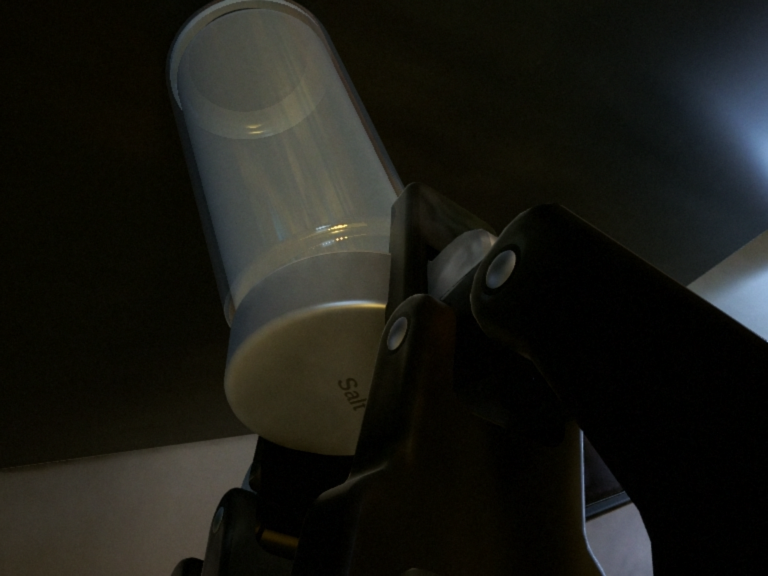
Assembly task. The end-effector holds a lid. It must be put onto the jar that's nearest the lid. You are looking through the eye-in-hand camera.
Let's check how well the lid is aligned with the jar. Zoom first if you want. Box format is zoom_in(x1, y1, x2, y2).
zoom_in(120, 130, 540, 550)
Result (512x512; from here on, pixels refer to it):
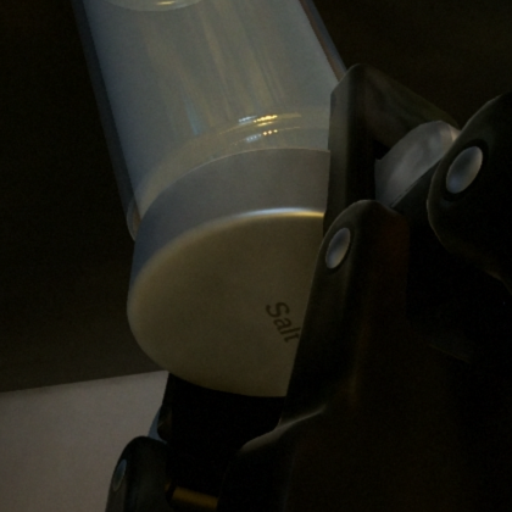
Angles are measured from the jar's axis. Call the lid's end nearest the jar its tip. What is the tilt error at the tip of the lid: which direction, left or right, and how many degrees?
Right, 12.4°
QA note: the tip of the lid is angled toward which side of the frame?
Right
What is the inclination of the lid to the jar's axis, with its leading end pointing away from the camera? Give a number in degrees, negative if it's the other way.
16.7
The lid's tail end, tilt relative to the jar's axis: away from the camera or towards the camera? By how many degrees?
16.7° towards
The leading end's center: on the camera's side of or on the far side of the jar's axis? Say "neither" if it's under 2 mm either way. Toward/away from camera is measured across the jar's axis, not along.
neither
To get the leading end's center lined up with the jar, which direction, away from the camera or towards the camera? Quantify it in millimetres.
0.3 mm away
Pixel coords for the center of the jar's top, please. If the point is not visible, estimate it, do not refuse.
x=264, y=206
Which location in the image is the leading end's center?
x=280, y=251
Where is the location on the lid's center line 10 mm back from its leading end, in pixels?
x=284, y=303
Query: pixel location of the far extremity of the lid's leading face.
x=301, y=331
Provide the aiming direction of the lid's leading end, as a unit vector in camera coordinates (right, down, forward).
[-0.09, -0.70, 0.71]
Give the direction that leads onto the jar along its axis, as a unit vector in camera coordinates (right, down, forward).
[-0.34, -0.81, 0.48]
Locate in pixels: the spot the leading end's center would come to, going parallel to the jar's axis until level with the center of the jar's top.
x=263, y=205
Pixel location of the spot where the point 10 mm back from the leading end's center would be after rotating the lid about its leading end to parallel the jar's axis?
x=301, y=308
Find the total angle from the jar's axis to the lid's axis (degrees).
20.7
